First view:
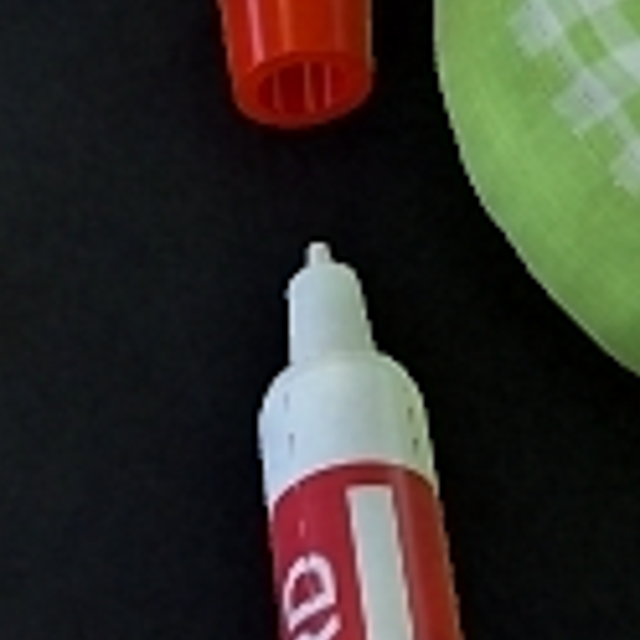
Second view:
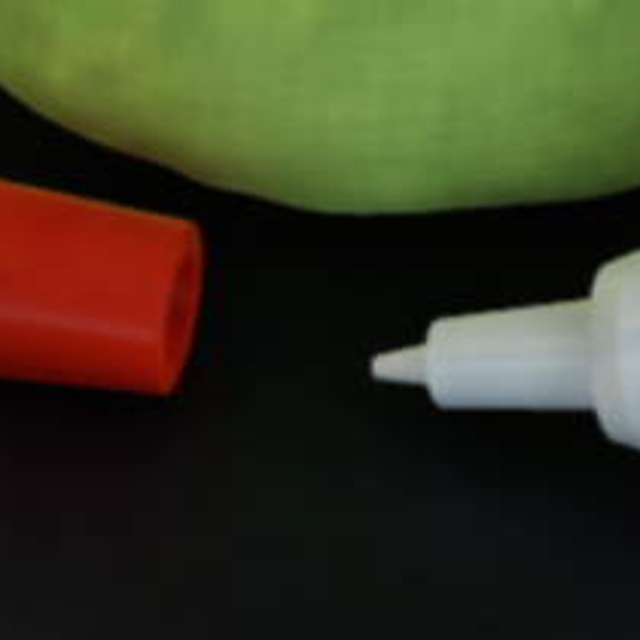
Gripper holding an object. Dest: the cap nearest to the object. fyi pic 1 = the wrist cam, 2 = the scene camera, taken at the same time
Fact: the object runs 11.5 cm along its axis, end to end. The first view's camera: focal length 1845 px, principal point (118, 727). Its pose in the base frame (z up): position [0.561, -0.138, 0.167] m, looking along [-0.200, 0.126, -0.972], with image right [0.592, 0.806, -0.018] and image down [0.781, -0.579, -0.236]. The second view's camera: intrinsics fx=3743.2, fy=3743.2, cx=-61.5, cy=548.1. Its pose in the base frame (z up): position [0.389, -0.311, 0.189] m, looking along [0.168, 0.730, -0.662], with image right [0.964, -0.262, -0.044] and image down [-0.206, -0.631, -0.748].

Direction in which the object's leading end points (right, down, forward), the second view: [-0.90, 0.04, 0.43]
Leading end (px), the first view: (317, 246)
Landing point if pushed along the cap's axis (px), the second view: (181, 336)
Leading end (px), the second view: (374, 367)
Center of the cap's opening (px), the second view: (180, 309)
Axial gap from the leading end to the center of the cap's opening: 18 mm

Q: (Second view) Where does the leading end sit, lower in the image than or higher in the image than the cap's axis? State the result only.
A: Lower

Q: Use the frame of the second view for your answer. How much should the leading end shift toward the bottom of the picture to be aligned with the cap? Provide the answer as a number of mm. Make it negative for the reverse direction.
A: -2
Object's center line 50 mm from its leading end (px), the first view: (367, 607)
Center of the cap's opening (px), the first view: (303, 89)

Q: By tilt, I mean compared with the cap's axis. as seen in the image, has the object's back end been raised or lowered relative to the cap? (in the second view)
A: it's been raised.

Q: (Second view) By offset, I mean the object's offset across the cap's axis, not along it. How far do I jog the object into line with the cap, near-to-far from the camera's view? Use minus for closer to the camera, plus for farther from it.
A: -3 mm

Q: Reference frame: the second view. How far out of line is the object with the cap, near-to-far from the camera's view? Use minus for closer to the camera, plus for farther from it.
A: +3 mm

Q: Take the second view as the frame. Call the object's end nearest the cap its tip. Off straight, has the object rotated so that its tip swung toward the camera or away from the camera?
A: Away from the camera

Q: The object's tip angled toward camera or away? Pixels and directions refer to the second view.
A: away
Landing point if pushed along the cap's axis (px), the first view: (304, 106)

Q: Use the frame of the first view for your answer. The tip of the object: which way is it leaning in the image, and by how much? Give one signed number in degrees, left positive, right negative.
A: 2°
